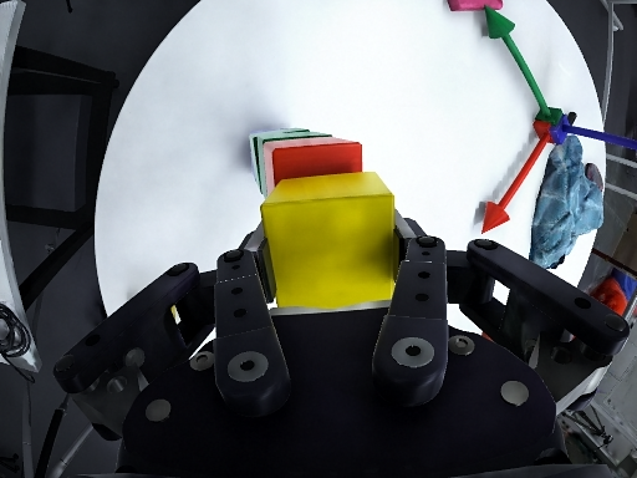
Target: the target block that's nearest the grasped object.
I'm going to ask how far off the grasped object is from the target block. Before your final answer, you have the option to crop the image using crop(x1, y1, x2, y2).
crop(190, 70, 460, 340)
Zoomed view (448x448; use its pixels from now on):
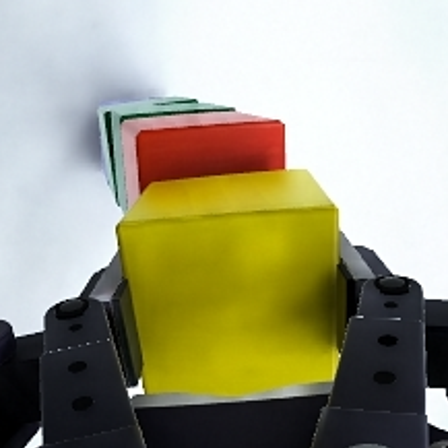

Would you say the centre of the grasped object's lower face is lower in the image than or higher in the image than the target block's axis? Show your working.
Leading end at (234,250), target block at (217,199)
Gap along the axis ≈ 9.1 mm
Pushed straight on, it lands at (226,241)
Its miss has a component of 42.6 px down in the image
Scale that way ≈ 2.89 px/mm
Offset = 42.6 / 2.89 = 14.7 mm
So: lower

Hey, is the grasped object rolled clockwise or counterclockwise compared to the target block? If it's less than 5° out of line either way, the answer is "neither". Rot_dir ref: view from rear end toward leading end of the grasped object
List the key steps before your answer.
Across its leading end, its midline runs from (157,257) to (312,243)
Matched to the target block, that would run from (157,253) to (312,247)
So it's rolled about 3° counterclockwise
So: neither

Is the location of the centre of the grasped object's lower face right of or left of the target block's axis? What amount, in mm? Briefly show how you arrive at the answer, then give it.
Leading end at (234,250), target block at (217,199)
Gap along the axis ≈ 9.1 mm
Pushed straight on, it lands at (226,241)
Its miss has a component of 9.6 px right
Scale that way ≈ 2.9 px/mm
Offset = 9.6 / 2.9 = 3.3 mm
So: 3.3 mm right

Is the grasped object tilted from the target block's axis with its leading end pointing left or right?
right
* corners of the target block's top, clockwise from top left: (134,131), (286,120), (287,258), (148,279)
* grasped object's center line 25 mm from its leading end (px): (236,279)
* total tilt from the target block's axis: 17°
